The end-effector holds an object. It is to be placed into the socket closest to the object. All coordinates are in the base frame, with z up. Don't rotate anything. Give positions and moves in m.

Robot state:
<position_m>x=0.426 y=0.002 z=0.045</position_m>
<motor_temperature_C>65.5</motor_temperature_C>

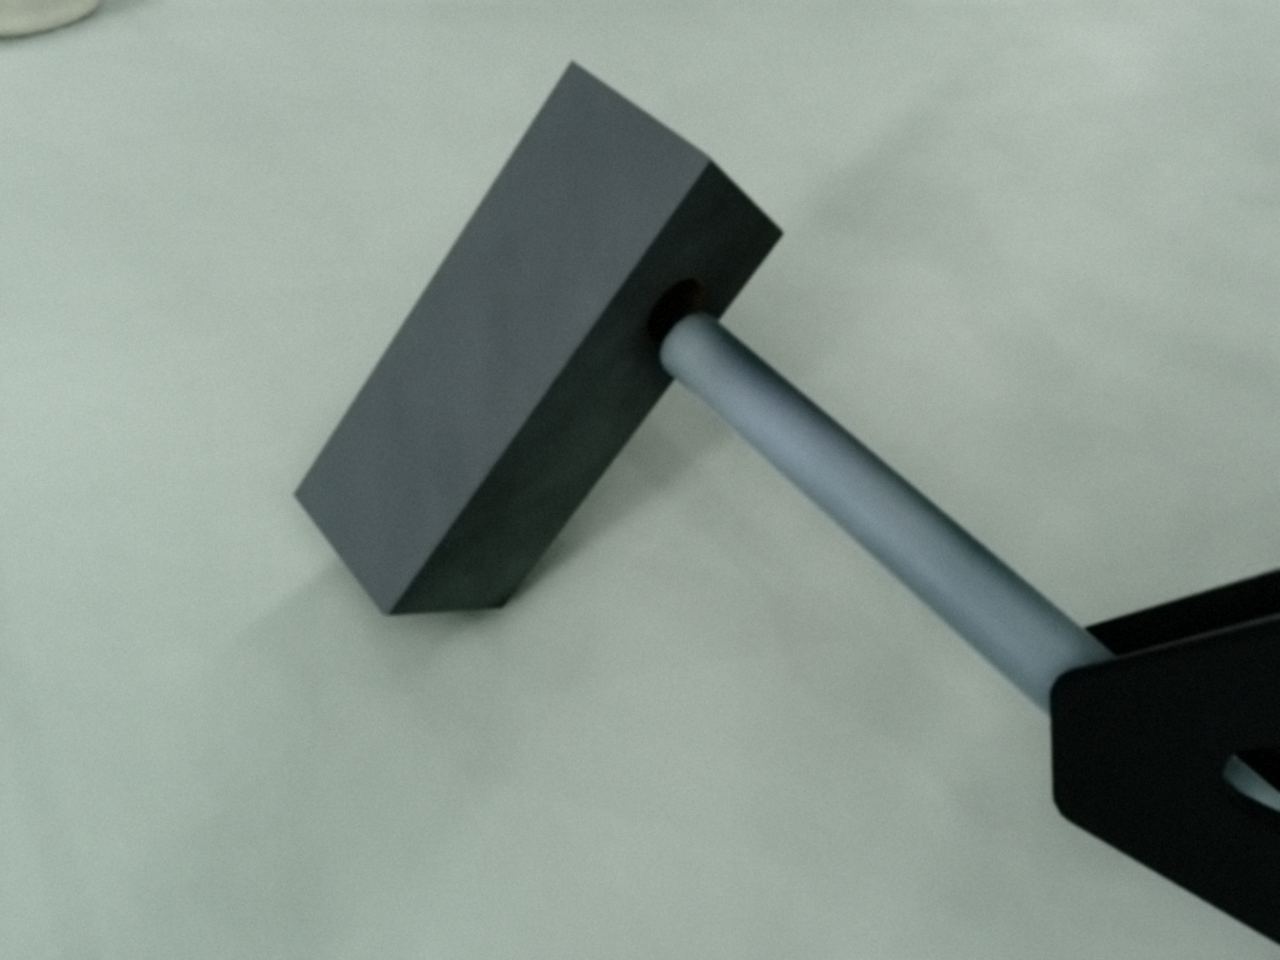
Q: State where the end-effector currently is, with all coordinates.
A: x=0.426 y=0.002 z=0.045

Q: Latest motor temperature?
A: 65.5 C
